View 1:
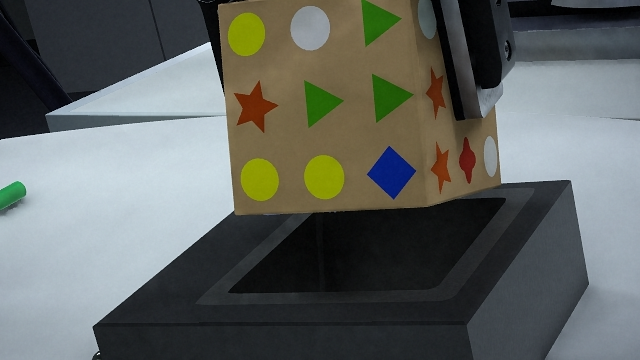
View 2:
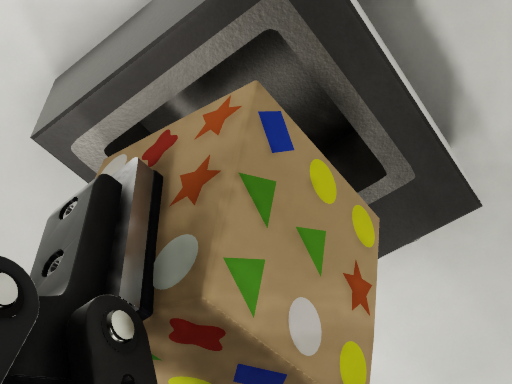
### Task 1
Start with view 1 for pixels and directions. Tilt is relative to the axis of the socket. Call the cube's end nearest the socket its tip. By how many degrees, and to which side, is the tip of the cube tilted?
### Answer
7° to the left

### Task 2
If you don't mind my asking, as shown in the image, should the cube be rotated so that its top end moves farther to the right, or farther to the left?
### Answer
Its top end should move 7° farther to the left.

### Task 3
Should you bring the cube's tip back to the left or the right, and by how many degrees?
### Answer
The right, 7°

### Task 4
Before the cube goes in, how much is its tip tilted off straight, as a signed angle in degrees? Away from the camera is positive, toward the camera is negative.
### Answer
-15°

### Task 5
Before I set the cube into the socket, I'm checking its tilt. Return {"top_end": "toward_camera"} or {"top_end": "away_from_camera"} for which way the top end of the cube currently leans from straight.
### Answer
{"top_end": "away_from_camera"}

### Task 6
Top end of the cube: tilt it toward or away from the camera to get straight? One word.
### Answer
toward

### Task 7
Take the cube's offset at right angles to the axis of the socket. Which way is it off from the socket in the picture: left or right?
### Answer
Right

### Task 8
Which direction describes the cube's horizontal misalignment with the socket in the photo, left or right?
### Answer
Right

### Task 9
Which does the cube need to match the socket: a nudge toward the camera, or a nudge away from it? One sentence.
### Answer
It needs a nudge toward the camera.

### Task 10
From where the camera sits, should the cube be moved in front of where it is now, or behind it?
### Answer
in front
